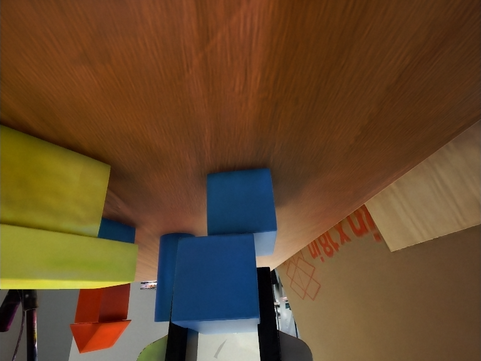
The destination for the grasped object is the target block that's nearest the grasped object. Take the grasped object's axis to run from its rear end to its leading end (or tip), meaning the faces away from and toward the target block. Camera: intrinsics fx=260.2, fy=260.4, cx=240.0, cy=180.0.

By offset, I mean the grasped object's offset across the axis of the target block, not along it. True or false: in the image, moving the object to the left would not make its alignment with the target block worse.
False
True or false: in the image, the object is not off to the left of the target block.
False
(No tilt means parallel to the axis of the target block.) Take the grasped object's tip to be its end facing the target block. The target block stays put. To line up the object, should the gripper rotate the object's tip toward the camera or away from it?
Rotate the tip 8.7° toward the camera.
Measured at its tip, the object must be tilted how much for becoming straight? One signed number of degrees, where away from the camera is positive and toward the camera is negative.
-8.7°
